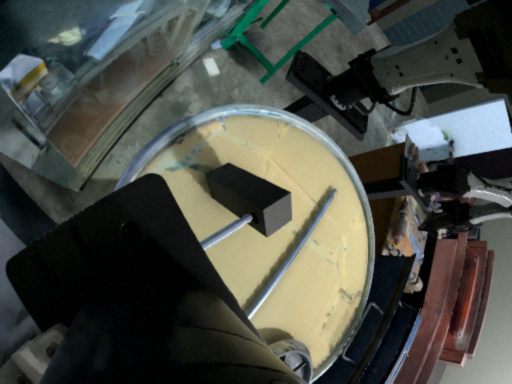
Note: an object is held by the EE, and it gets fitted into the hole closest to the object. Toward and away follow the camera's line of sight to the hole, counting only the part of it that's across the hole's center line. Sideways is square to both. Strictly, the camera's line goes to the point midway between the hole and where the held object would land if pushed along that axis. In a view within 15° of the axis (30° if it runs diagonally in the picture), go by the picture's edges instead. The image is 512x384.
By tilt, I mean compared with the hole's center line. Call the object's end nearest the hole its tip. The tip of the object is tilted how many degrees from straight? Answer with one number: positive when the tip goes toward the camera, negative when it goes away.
+7°
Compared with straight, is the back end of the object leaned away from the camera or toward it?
Away from the camera
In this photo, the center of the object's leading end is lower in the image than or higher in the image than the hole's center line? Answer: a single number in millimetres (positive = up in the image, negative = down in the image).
2
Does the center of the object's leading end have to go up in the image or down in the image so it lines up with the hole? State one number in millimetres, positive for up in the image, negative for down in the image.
-2
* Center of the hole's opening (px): (254,217)
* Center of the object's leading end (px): (250,216)
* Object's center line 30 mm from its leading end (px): (217,236)
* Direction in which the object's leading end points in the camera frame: [0.79, -0.47, 0.39]
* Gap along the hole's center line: 3 mm
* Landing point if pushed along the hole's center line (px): (253,214)
